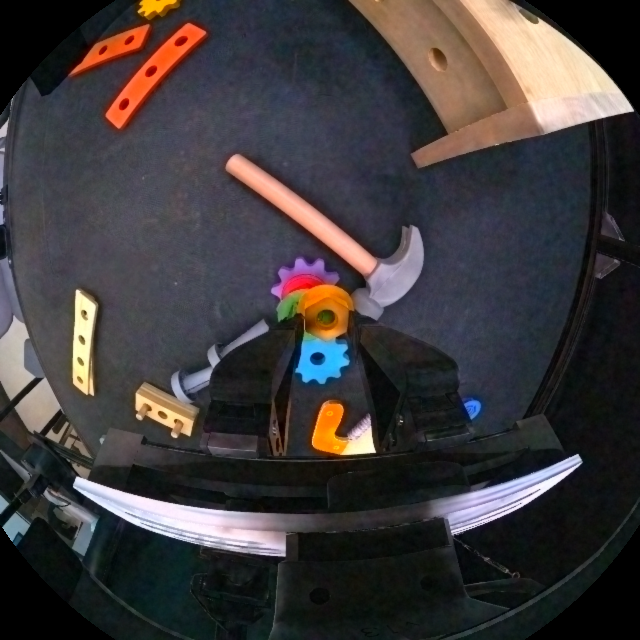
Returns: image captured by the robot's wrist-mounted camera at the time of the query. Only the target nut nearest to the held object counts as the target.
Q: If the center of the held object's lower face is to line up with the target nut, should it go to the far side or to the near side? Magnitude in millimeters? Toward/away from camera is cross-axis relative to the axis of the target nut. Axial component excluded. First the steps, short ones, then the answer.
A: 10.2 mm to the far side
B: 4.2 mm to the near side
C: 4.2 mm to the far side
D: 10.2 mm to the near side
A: Leading end at x=325, y=311, target nut at x=305, y=316
Gap along the axis ≈ 2.9 mm
Pushed straight on, it lands at x=325, y=309
Its miss has a component of 6.3 px to the near side
Scale that way ≈ 1.51 px/mm
Offset = 6.3 / 1.51 = 4.2 mm
So: C
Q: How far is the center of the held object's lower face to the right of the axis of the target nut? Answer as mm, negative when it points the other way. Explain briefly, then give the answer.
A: Leading end at x=325, y=311, target nut at x=305, y=316
Gap along the axis ≈ 2.9 mm
Pushed straight on, it lands at x=325, y=309
Its miss has a component of 20.1 px right
Scale that way ≈ 1.64 px/mm
Offset = 20.1 / 1.64 = 12.3 mm
So: 12.3
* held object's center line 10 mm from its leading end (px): x=326, y=318
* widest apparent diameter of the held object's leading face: 57 px
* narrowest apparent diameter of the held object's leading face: 53 px
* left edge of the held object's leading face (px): x=296, y=312
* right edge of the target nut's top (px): x=333, y=316
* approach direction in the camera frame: [-0.02, -0.41, 0.91]
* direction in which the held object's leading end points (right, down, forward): [-0.03, -0.41, 0.91]
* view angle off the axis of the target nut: 23°
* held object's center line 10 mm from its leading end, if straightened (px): x=326, y=318
